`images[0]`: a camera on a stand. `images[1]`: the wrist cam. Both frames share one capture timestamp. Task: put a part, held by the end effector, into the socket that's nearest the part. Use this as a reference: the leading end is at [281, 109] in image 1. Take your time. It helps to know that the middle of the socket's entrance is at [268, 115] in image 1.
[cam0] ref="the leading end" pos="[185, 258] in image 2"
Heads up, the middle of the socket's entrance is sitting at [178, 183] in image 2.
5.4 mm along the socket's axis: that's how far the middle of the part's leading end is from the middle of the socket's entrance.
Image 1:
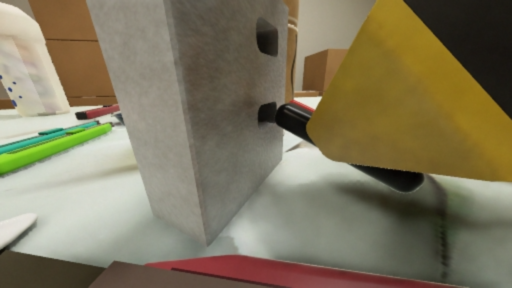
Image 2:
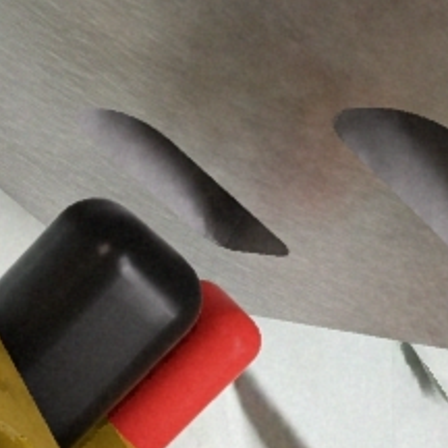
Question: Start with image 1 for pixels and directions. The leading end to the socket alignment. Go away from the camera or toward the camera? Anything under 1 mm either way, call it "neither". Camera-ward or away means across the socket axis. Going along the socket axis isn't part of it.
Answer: toward

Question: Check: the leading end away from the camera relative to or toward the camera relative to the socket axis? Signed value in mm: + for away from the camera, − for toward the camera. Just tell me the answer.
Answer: 2.2

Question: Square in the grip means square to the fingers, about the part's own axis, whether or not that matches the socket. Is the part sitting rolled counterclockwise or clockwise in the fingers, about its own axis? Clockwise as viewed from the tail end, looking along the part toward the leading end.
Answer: counterclockwise

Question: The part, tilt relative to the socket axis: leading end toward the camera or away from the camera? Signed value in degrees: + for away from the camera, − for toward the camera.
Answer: -4.1

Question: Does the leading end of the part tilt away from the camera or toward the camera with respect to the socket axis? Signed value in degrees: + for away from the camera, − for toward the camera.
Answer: -4.1

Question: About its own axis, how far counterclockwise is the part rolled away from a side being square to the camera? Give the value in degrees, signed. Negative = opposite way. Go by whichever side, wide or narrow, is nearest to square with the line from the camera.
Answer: 15.1

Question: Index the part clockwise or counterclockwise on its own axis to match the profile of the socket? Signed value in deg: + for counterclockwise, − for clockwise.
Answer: 0.7

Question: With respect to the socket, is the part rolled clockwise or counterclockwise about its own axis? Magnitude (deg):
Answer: clockwise, 0.7°
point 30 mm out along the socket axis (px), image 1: [341, 120]
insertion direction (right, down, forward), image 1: [-0.88, -0.15, 0.45]
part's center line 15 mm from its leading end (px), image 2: [58, 388]
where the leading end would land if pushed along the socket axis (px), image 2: [218, 203]
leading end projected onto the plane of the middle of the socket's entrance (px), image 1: [270, 109]
